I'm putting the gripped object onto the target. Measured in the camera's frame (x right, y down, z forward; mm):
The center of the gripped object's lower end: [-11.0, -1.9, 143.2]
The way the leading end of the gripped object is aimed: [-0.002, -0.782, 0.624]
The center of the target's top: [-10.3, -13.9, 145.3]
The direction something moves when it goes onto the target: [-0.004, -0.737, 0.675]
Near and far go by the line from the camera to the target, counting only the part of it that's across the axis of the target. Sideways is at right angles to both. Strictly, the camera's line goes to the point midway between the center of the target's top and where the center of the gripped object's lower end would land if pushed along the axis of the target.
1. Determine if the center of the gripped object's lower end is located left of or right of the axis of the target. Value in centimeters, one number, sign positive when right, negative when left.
-0.01

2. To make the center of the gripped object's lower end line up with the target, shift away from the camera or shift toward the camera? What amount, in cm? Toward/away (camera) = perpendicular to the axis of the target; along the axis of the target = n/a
toward, 0.66 cm

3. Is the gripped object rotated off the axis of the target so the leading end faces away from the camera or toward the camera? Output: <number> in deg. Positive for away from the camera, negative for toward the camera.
-4
